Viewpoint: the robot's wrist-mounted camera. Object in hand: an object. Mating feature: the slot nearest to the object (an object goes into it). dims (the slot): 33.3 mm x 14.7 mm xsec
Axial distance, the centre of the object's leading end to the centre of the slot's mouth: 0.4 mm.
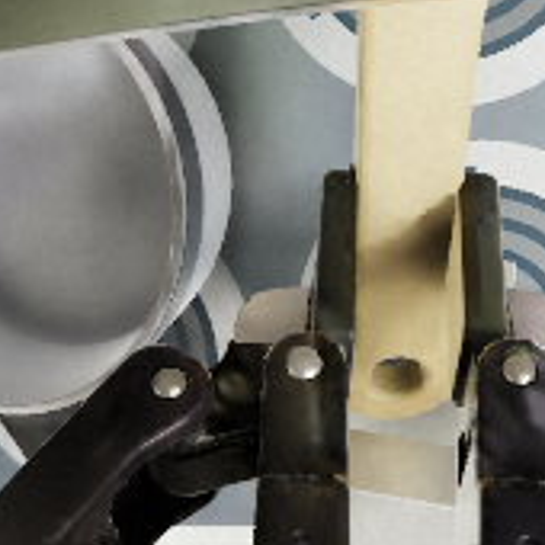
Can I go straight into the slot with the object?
No. Twist the object 16° clockwise, as seen from its tail end. Then slide it straight in.
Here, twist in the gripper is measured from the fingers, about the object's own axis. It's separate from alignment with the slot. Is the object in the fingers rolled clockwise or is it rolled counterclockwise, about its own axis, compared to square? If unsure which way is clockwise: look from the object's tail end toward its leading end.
Counterclockwise
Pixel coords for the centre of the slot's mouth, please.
[389, 408]
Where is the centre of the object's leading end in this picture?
[390, 405]
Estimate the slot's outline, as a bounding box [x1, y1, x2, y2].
[307, 370, 468, 447]
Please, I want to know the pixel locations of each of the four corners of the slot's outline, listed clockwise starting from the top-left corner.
[322, 370], [468, 396], [459, 447], [307, 420]
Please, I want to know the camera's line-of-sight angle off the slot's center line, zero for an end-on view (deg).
39
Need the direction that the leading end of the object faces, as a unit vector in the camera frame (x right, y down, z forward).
[-0.05, 0.78, 0.63]
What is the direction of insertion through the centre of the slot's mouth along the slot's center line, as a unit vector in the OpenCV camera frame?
[-0.07, 0.77, 0.63]
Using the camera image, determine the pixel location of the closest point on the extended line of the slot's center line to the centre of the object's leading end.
[389, 407]
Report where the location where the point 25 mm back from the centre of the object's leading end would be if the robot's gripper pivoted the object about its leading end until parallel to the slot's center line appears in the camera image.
[399, 326]
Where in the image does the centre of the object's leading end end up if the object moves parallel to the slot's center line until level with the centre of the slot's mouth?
[390, 406]
